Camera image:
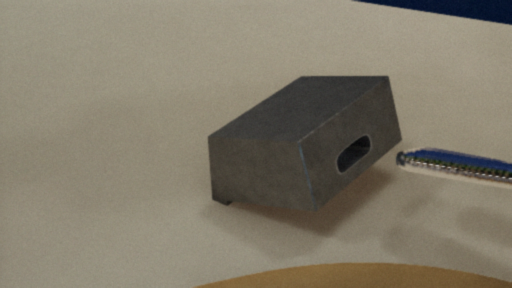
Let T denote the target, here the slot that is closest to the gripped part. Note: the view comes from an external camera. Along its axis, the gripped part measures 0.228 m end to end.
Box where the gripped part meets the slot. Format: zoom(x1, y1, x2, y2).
zoom(272, 48, 512, 288)
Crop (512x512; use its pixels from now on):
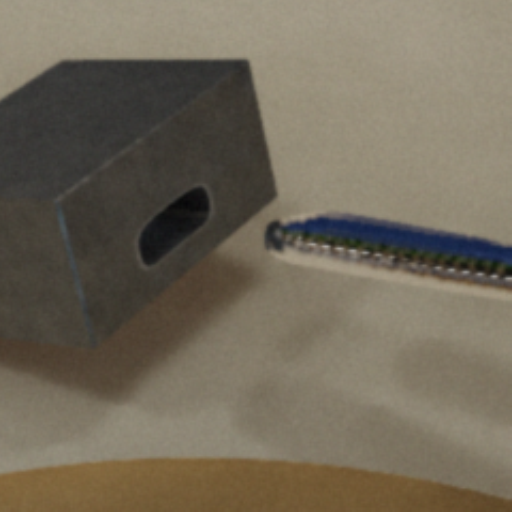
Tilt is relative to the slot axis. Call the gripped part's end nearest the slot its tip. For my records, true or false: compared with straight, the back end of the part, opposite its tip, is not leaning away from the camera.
False
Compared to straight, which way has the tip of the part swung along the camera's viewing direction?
Toward the camera
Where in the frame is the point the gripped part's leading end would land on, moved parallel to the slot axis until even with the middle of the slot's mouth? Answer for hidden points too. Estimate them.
(188, 223)
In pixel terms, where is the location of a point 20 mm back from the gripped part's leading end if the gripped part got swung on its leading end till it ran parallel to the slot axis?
(387, 236)
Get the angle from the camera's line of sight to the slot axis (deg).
55
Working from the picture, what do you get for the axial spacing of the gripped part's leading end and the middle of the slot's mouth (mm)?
17.1
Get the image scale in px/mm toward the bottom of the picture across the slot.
6.0
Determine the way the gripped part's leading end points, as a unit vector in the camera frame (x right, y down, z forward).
[-0.78, -0.16, 0.60]
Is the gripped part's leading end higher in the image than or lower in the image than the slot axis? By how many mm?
0.3 mm higher
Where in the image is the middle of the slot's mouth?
(174, 224)
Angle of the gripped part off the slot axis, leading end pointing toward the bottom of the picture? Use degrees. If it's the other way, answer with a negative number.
-6
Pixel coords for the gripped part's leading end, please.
(276, 229)
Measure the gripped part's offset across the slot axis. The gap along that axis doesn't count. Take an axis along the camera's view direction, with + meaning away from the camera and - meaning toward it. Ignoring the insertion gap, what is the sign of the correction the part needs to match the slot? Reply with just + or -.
-
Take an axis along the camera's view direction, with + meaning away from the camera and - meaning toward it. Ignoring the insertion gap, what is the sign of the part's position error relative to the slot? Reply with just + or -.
+
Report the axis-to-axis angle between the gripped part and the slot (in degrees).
7
